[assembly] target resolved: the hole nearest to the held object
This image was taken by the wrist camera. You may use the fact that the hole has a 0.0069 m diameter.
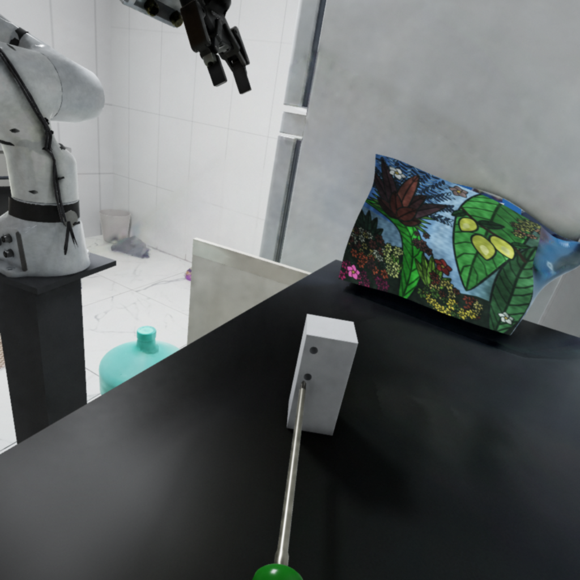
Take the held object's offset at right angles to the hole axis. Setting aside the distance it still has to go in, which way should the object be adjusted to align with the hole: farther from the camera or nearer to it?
Farther
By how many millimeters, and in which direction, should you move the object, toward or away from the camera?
1.7 mm away from the camera
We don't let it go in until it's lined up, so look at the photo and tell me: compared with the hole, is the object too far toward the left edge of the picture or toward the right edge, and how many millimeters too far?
Toward the left edge, 3.2 mm
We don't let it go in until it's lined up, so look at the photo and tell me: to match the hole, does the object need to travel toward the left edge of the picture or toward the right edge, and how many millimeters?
Toward the right edge, 3.2 mm
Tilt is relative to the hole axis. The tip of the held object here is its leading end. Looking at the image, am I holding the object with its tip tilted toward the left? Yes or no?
No
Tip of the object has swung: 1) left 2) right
2
